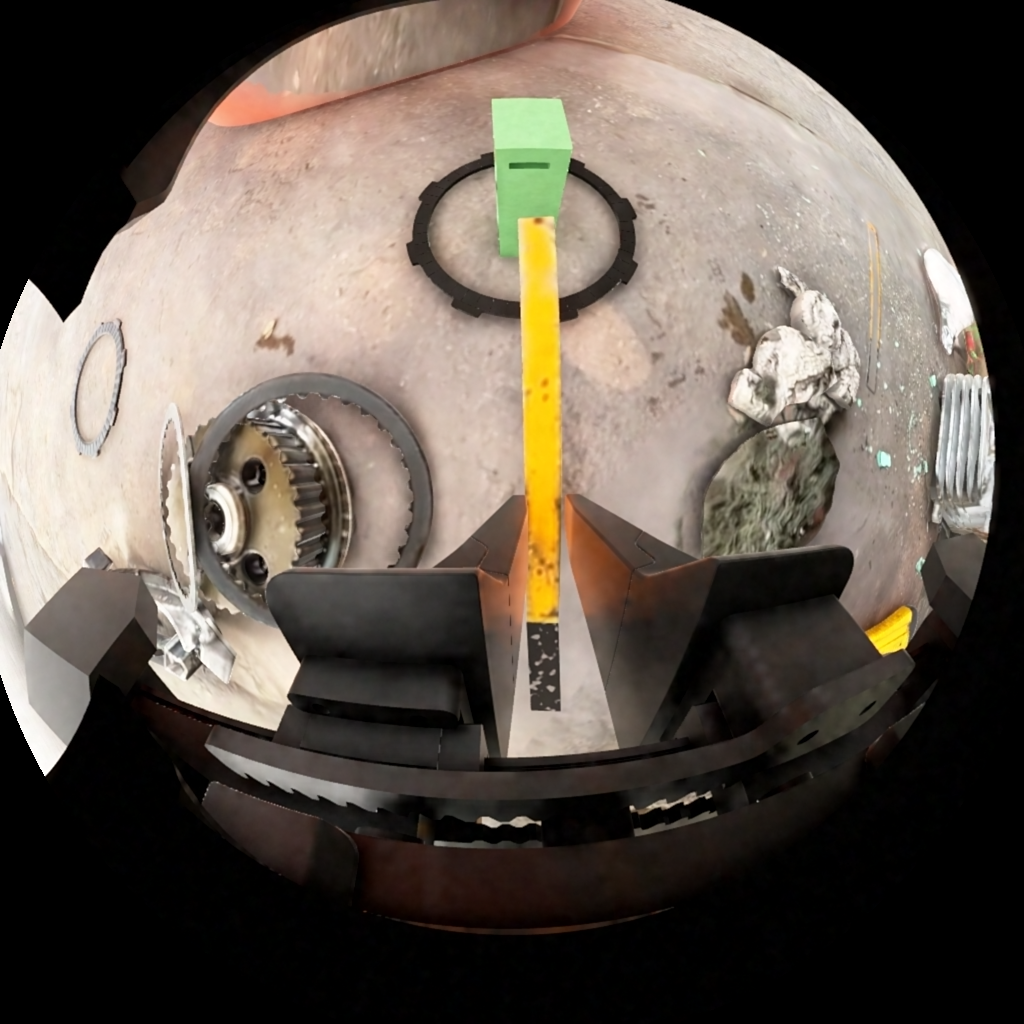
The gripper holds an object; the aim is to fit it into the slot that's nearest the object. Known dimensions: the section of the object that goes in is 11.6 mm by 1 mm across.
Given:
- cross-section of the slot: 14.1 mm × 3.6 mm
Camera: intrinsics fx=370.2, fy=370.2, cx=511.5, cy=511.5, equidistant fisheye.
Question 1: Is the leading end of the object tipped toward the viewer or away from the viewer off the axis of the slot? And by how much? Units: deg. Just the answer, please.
toward, 4.9°
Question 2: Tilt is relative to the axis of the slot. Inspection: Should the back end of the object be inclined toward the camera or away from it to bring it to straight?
The back end should be inclined 4.9° toward the camera.
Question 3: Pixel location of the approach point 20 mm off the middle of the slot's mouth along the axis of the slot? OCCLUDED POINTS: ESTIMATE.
[534, 204]
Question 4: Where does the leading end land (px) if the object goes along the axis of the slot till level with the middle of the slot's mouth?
[530, 169]
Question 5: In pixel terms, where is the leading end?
[536, 217]
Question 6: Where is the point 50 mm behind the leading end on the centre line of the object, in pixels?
[542, 359]
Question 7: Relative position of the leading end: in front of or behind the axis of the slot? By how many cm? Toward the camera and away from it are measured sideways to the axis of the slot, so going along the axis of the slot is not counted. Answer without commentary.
behind, 0.2 cm
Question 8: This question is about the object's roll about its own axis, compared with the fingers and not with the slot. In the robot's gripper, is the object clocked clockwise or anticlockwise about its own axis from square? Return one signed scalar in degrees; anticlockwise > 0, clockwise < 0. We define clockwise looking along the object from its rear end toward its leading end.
+7.9
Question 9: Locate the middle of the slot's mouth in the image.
[529, 165]
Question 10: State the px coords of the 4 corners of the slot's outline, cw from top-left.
[508, 162], [550, 162], [549, 169], [508, 169]
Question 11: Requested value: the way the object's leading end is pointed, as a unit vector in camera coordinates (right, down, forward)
[-0.03, -0.97, -0.22]
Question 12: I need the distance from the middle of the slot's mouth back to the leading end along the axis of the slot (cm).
2.4 cm
